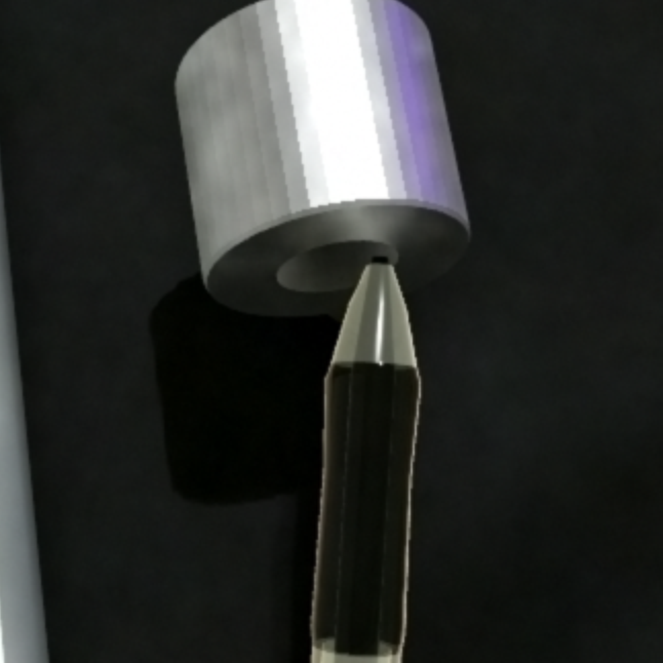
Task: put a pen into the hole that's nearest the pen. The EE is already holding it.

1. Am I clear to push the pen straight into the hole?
No. Tilt the pen's rear end 14° to the right and 11° nearer to the camera, pivoting on its leading end. Move the pen 5.4 mm to the left and 2.4 mm further from the camera. Then slide it straight in.
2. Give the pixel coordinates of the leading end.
[380, 253]
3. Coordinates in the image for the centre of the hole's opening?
[337, 267]
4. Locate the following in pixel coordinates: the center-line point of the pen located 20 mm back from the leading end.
[370, 419]
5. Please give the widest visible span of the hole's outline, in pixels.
124
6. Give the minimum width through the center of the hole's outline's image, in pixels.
47
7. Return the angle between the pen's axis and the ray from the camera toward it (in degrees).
79
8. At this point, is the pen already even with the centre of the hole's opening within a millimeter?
yes
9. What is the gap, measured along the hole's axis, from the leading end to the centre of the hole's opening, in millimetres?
0.3
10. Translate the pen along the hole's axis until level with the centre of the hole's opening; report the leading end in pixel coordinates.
[379, 251]
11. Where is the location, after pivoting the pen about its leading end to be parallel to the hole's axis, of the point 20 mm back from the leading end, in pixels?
[410, 413]
